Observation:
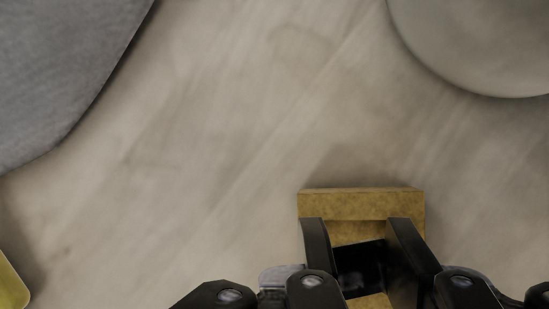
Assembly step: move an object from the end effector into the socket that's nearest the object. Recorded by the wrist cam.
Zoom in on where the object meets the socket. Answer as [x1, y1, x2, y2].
[260, 149, 420, 309]
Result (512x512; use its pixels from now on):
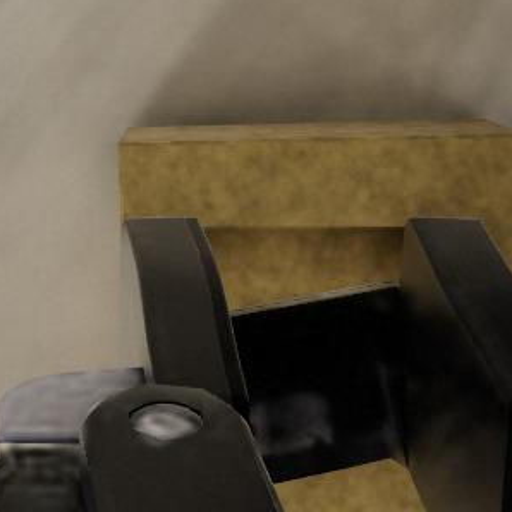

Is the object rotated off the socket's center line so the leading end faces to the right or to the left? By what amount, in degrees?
left, 7°

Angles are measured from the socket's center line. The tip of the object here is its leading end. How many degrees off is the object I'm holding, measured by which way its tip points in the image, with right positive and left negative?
-7°

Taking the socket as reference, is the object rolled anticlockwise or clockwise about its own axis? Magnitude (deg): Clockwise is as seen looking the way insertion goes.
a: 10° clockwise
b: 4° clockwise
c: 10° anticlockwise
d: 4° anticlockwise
c

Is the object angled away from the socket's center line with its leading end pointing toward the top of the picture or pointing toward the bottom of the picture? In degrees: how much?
down, 1°

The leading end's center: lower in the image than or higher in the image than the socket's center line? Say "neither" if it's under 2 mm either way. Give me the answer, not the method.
lower
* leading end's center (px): (292, 386)
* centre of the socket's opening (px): (309, 320)
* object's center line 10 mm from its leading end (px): (312, 406)
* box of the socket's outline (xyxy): [183, 222, 436, 417]
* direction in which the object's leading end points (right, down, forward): [-0.04, 0.02, 1.00]

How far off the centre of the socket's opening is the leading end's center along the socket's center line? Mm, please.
Unclear from nearly end-on: probably 8 to 29 mm. A side view would settle it.
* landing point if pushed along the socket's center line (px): (282, 346)
